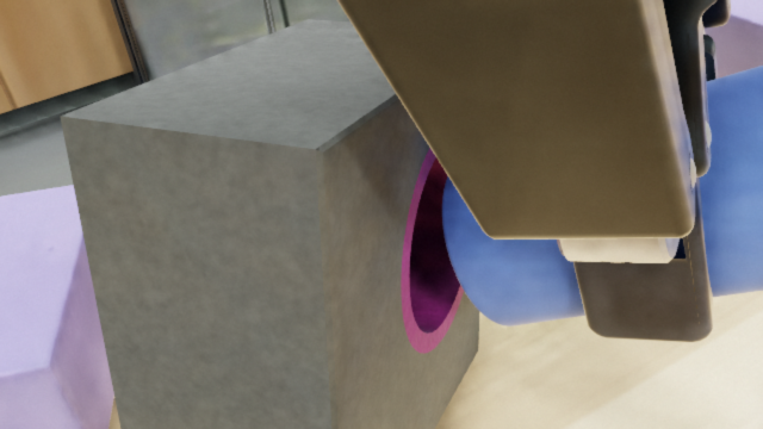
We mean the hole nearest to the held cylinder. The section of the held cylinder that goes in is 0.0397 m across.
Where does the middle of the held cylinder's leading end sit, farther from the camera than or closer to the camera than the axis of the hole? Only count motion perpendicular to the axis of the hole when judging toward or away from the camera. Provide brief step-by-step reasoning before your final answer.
Leading end at (491, 238), hole at (445, 236)
Gap along the axis ≈ 9.3 mm
Pushed straight in, it lands at (451, 232)
Its miss has a component of 6.0 px farther from the camera
Scale that way ≈ 1.29 px/mm
Offset = 6.0 / 1.29 = 4.7 mm
Answer: farther
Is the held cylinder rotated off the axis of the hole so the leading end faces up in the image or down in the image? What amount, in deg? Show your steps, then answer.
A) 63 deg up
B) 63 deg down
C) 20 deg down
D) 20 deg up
Leading end at (491, 238)
50 mm back along its center line: (723, 182)
If it were straight, that would be at (736, 278)
The difference has a component of 88.2 px up in the image
At about 5.24 px/mm, that's 88.2 / 5.24 = 16.8 mm
Its rear end leans asin(16.8 / 50) = 20° that way, so its leading end points down in the image
Answer: C
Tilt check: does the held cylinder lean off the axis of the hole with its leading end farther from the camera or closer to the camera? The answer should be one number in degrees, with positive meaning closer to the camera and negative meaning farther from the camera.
-18
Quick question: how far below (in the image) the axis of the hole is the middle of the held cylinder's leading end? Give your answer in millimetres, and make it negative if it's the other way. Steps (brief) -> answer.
Leading end at (491, 238), hole at (445, 236)
Gap along the axis ≈ 9.3 mm
Pushed straight in, it lands at (451, 232)
Its miss has a component of 5.9 px up in the image
Scale that way ≈ 4.49 px/mm
Offset = 5.9 / 4.49 = 1.3 mm
Answer: -1.3
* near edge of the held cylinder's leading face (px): (441, 240)
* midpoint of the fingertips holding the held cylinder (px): (665, 262)
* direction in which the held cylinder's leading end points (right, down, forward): [-0.77, 0.22, 0.60]
